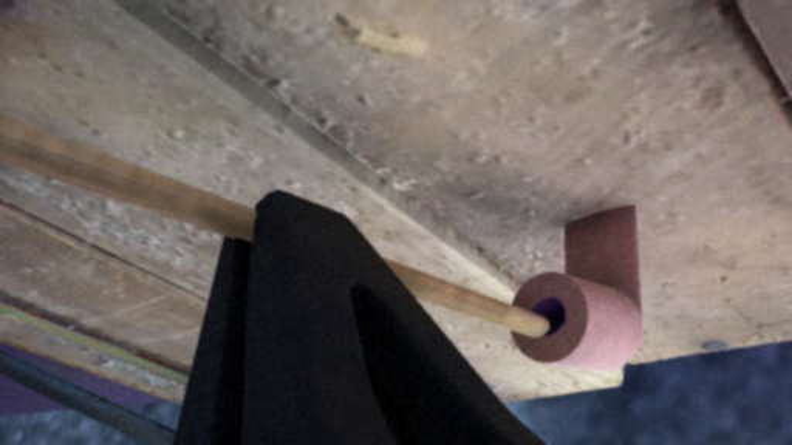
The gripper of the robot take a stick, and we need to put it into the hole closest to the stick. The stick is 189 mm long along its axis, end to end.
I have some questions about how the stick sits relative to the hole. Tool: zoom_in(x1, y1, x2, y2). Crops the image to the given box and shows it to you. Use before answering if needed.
zoom_in(420, 230, 610, 420)
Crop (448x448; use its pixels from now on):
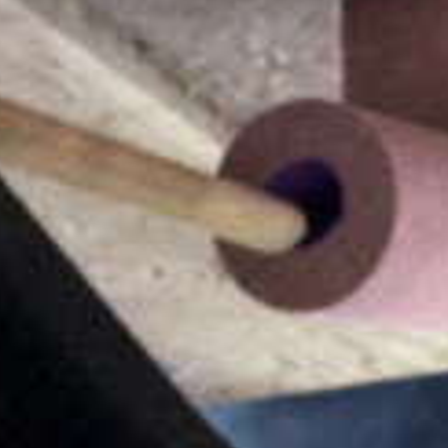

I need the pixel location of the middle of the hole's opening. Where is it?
(300, 204)

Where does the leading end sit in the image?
(282, 229)

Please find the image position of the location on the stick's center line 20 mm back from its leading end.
(133, 177)

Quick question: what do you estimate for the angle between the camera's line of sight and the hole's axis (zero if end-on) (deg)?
32

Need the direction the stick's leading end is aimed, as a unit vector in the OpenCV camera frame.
[0.62, 0.26, 0.74]

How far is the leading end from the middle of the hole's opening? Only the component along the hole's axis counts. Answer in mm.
1 mm

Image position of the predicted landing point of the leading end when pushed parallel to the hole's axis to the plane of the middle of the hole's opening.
(289, 230)

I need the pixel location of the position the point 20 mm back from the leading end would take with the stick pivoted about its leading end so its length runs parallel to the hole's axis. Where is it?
(125, 197)

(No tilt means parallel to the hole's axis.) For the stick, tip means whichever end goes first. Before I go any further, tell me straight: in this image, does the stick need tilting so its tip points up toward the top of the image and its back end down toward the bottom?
Yes

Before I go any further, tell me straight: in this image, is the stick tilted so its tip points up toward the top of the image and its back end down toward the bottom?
No

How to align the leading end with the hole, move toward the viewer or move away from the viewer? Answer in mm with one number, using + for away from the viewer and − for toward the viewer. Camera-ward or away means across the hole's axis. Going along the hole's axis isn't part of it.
-1

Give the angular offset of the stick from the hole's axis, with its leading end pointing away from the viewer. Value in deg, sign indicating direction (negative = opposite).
+1

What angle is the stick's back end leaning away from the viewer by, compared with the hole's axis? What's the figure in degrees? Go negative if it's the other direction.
-1

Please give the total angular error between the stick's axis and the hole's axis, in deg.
4
